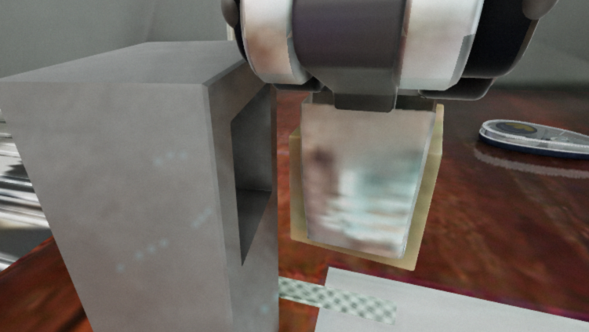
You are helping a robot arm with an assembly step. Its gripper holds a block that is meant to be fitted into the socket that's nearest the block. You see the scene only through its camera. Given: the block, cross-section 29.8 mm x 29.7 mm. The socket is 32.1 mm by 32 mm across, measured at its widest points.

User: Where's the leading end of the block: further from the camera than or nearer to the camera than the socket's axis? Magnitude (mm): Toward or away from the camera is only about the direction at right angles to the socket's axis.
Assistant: further, 19 mm
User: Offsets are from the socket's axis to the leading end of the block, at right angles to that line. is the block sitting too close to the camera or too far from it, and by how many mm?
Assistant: too far from the camera, 19 mm
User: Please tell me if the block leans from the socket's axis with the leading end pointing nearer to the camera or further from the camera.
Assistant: further
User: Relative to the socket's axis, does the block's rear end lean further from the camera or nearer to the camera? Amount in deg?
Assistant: nearer, 11.1 degrees
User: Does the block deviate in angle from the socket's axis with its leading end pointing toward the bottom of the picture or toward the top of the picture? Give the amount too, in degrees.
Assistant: up, 4.9 degrees
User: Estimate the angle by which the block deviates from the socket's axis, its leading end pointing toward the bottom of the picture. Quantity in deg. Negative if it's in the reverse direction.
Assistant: -4.9
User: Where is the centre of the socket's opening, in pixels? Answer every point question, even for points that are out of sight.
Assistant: (256, 166)
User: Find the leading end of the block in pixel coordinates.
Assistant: (308, 165)
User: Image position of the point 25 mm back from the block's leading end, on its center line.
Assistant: (407, 180)
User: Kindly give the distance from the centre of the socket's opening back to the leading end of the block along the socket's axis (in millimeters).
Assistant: 10 mm
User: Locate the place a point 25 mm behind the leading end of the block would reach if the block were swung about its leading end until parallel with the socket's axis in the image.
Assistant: (406, 172)
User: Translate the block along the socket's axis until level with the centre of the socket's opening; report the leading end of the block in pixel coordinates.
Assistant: (272, 162)
